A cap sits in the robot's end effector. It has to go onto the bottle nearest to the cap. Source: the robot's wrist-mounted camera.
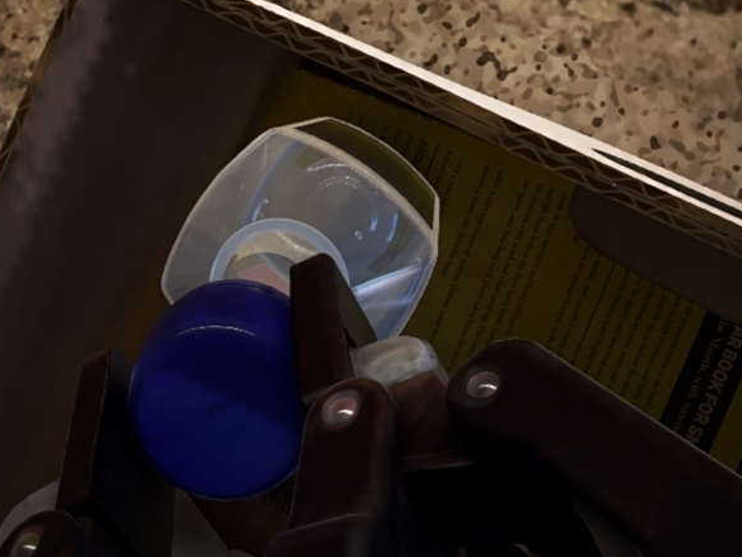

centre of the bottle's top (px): (265, 305)
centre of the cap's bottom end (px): (238, 361)
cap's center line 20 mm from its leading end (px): (221, 410)
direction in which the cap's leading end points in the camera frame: [0.08, -0.16, 0.98]
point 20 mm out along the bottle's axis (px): (248, 326)
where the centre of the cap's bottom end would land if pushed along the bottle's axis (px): (280, 306)
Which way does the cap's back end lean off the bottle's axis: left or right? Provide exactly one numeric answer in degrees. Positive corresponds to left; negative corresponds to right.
-4
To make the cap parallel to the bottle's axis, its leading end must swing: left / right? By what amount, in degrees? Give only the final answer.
right, 4 deg
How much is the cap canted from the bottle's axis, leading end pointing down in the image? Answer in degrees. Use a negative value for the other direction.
-7
